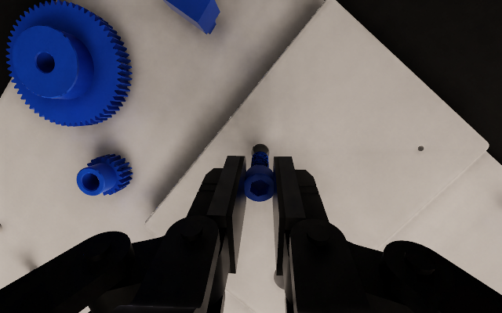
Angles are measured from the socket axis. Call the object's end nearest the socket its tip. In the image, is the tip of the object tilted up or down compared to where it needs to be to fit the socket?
up
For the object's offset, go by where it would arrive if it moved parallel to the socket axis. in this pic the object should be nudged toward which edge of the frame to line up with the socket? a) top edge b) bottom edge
a
